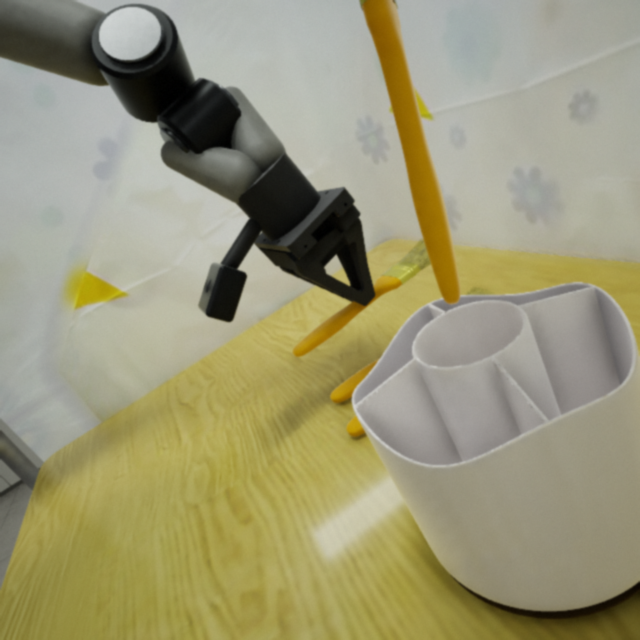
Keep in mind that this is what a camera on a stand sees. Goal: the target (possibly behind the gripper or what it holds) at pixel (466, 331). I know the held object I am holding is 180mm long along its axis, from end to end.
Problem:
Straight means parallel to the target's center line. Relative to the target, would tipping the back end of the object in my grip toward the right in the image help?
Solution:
No
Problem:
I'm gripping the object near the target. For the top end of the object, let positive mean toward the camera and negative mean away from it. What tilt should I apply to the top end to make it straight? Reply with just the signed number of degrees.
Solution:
6
